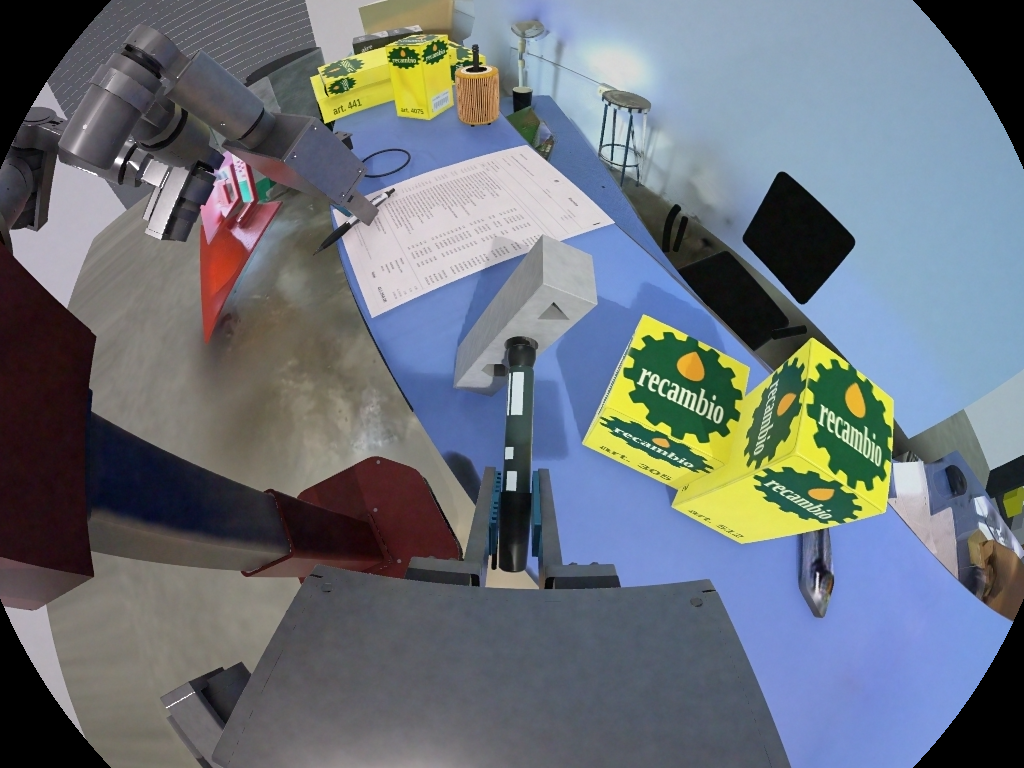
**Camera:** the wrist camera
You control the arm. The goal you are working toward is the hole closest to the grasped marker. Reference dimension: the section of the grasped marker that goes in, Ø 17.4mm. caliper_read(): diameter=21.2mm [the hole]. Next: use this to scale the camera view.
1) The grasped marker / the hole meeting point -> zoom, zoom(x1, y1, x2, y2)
zoom(470, 310, 610, 450)
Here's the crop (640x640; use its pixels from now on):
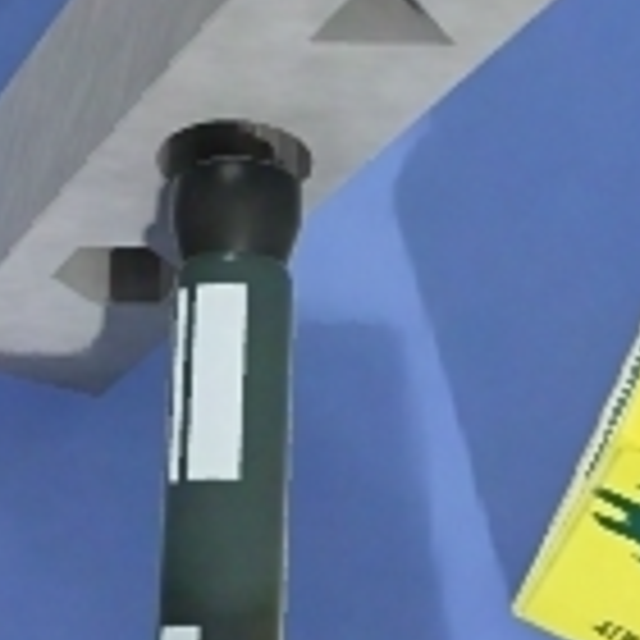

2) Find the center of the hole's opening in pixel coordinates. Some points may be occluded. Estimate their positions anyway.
(234, 162)

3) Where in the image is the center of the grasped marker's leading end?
(238, 173)

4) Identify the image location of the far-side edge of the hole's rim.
(233, 202)

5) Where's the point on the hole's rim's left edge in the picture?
(155, 160)

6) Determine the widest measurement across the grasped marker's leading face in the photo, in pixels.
121

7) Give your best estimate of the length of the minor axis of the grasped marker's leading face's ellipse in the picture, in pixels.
44

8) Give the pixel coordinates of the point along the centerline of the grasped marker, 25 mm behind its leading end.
(231, 351)

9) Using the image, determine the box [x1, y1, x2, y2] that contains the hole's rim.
[156, 120, 312, 201]

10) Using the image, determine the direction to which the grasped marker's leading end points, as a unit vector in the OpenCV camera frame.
[0.04, -0.96, 0.28]

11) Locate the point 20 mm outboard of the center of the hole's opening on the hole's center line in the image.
(229, 293)

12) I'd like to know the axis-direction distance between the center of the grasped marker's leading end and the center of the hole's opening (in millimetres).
1.5

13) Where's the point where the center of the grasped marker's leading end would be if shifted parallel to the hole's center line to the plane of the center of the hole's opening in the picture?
(238, 163)

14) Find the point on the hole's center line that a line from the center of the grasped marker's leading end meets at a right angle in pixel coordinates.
(233, 172)

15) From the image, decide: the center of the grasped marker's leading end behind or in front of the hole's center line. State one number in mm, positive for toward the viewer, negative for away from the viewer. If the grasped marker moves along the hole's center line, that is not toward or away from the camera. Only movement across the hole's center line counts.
-0.2

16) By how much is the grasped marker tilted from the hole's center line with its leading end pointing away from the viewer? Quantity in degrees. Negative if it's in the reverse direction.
-10

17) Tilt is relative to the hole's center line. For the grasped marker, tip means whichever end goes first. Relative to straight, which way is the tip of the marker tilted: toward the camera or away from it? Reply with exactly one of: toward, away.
toward

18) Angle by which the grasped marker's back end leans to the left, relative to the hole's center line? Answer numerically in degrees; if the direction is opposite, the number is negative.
0
